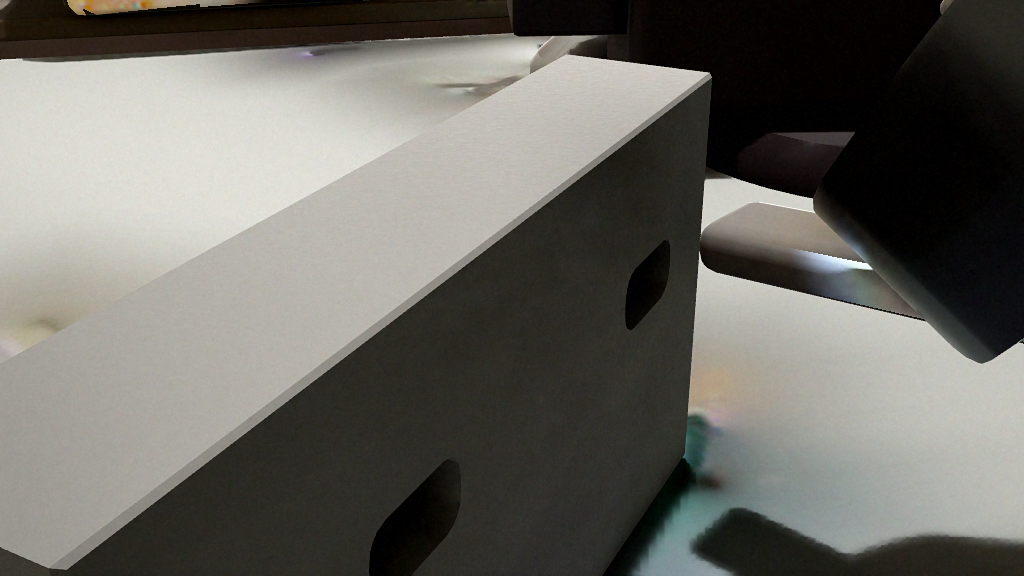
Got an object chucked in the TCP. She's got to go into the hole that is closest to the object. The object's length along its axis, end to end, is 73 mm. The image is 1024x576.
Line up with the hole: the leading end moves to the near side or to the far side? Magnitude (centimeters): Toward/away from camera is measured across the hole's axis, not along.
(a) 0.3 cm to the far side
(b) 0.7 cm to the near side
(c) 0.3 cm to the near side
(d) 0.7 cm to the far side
b
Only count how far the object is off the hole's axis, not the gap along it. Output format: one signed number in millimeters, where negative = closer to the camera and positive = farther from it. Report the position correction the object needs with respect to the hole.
-7
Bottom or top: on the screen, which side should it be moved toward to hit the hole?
bottom
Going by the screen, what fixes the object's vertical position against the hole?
Bring it lower
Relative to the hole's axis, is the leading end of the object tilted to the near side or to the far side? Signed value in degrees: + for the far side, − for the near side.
14
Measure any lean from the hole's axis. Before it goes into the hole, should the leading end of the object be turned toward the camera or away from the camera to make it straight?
toward
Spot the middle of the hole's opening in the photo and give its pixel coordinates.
(648, 284)
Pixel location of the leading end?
(720, 232)
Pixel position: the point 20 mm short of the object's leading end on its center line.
(846, 258)
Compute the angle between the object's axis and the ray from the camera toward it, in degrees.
61 degrees
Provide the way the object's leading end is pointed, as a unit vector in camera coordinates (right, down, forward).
[-0.75, -0.21, 0.63]
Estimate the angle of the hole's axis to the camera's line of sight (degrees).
72 degrees
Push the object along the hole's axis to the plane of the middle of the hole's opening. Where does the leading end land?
(675, 224)
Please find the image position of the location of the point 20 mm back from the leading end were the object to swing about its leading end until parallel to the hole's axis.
(856, 258)
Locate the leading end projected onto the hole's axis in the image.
(694, 294)
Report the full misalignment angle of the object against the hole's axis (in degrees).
14 degrees
